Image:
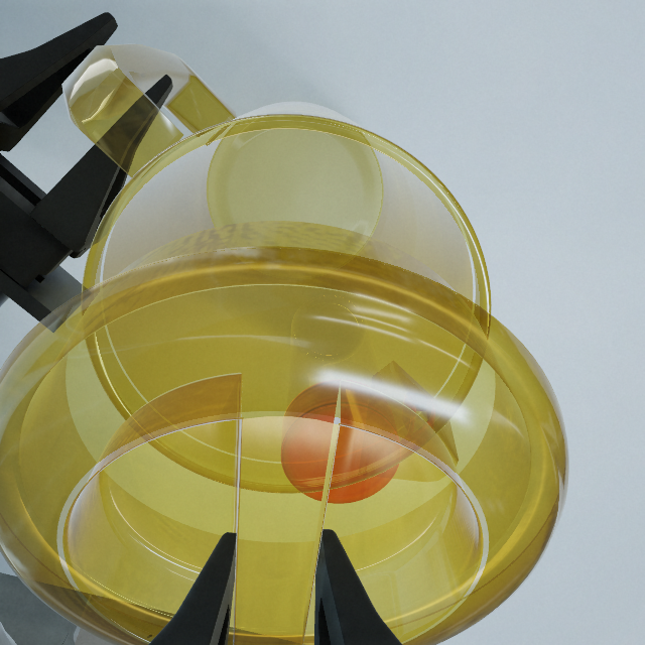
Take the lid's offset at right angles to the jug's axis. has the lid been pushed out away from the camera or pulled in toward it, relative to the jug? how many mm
pushed out away from the camera, 12.1 mm
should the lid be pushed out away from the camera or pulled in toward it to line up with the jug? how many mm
pulled in toward the camera, 12.1 mm
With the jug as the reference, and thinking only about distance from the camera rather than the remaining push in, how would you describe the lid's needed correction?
Closer to the camera
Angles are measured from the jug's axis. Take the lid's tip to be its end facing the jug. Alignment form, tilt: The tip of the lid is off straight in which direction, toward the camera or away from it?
The tip is off straight by 11° toward the camera.
